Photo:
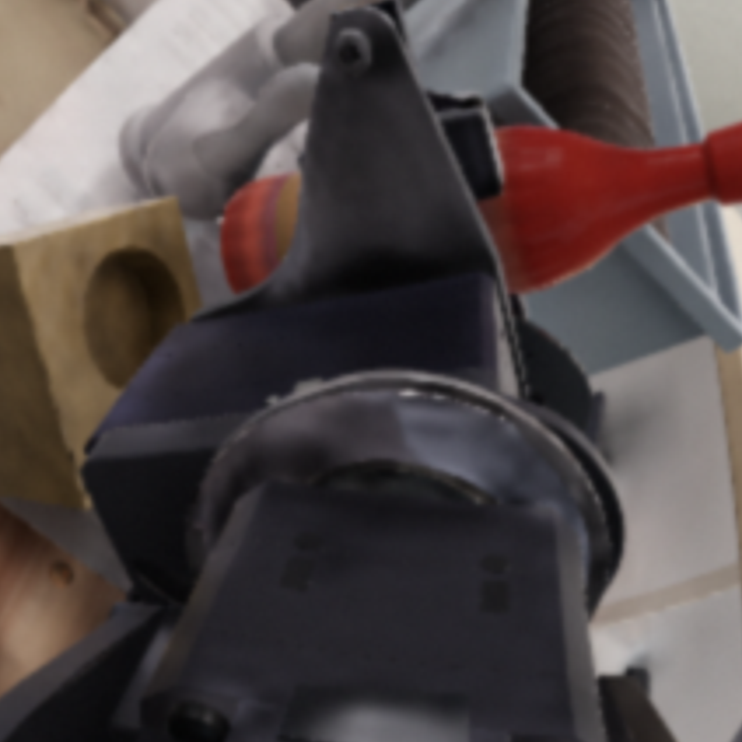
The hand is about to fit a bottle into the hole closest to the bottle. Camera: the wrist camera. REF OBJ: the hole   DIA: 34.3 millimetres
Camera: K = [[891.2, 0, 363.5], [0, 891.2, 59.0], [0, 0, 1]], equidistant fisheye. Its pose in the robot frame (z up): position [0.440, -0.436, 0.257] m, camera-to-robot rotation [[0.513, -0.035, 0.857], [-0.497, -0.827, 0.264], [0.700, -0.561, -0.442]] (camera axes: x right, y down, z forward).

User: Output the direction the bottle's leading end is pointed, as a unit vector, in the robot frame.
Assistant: [-0.16, 0.36, -0.92]
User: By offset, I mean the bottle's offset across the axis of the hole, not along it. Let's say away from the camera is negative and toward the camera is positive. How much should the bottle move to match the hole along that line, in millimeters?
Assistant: +15.8 mm
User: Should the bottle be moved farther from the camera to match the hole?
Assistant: No
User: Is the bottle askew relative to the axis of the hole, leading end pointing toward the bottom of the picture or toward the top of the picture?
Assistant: Down
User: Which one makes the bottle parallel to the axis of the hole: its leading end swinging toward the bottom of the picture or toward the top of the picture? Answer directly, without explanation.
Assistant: Up
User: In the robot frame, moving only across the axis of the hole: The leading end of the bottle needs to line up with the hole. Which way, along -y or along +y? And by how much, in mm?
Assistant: 9.8 mm -y
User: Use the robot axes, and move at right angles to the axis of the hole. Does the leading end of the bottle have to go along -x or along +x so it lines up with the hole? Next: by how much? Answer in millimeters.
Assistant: 17.8 mm -x
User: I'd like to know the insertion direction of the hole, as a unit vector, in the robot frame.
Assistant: [-0.07, 0.38, -0.92]
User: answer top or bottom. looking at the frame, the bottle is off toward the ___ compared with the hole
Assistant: top
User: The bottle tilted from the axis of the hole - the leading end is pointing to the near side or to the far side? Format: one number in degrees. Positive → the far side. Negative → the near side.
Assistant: -4.8
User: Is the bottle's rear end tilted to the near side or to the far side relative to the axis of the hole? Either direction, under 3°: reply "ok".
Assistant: Far side
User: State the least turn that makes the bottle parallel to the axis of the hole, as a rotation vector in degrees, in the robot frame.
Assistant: [1, -5, -2]
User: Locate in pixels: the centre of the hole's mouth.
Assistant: x=137, y=320
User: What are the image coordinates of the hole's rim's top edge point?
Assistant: x=130, y=245
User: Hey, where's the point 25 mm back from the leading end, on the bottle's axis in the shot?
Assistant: x=347, y=239
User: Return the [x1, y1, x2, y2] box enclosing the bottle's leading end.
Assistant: [214, 193, 280, 316]
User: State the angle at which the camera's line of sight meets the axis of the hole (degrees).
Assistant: 46.6
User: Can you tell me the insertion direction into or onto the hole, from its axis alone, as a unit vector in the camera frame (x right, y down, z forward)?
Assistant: [-0.87, 0.21, 0.44]
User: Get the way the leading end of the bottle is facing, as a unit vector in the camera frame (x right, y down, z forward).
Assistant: [-0.90, 0.22, 0.36]
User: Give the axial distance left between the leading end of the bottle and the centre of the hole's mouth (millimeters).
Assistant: 22.1
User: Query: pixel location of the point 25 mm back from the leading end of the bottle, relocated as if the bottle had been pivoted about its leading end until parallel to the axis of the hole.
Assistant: x=343, y=243
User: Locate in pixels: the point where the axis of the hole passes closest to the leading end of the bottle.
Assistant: x=212, y=316
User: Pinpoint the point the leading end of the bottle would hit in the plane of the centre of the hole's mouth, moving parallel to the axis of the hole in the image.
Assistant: x=176, y=262
